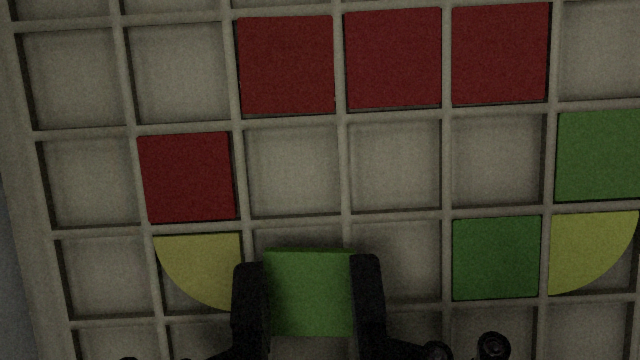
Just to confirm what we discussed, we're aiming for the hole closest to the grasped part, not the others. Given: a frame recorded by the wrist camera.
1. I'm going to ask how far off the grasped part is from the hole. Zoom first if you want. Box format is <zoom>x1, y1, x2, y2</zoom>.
<zoom>180, 140, 390, 350</zoom>
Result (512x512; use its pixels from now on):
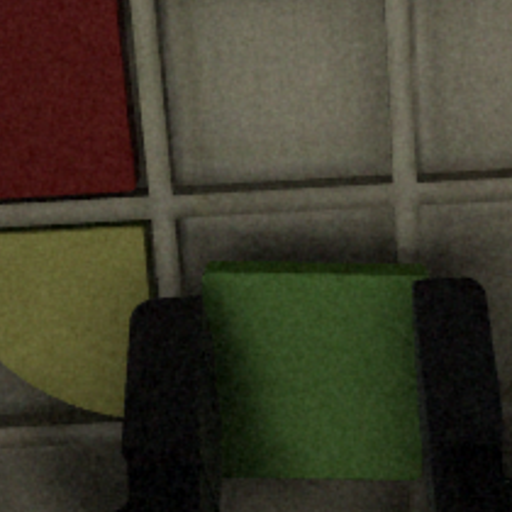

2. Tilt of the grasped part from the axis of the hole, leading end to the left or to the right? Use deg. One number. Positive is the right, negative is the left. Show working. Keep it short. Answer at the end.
Leading end at [314, 364]
10 mm back along its center line: [313, 405]
If it were straight, that would be at [312, 405]
The difference has a component of 0.9 px to the right
At about 9.09 px/mm, that's 0.9 / 9.09 = 0.1 mm
Its back end leans asin(0.1 / 10) = 1° that way, so its leading end points to the left
Answer: -1

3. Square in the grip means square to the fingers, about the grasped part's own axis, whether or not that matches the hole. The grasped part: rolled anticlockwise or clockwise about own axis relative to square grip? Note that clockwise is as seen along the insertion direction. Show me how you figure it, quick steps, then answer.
Across its leading end, its midline runs from [205, 363] to [423, 366]
Square in the fingers, that would run from [205, 372] to [423, 357]
So it's rolled about 6° clockwise
Answer: clockwise

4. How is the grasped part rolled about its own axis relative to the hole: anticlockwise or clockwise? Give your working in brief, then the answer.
Across its leading end, its midline runs from [205, 363] to [423, 366]
Matched to the hole, that would run from [205, 371] to [423, 358]
So it's rolled about 5° clockwise
Answer: clockwise

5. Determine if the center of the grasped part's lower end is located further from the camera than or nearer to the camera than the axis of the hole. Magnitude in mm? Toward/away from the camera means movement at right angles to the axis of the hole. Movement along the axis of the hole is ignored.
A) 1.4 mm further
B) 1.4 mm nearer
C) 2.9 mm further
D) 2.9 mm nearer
C

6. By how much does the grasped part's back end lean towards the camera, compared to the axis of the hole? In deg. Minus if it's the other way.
0

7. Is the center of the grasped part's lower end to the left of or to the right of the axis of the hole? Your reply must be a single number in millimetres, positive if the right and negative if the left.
3.1

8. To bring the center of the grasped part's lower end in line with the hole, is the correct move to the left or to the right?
left

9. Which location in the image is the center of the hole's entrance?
[291, 314]

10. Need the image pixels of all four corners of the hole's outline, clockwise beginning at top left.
[173, 217], [395, 205], [405, 408], [192, 419]

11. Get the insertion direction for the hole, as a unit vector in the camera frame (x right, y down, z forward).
[0.00, -0.24, 0.97]

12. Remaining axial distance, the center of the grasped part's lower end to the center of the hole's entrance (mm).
7.4 mm

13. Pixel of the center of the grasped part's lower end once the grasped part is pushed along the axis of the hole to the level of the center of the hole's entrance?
[315, 338]

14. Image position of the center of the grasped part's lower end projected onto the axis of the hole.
[289, 340]
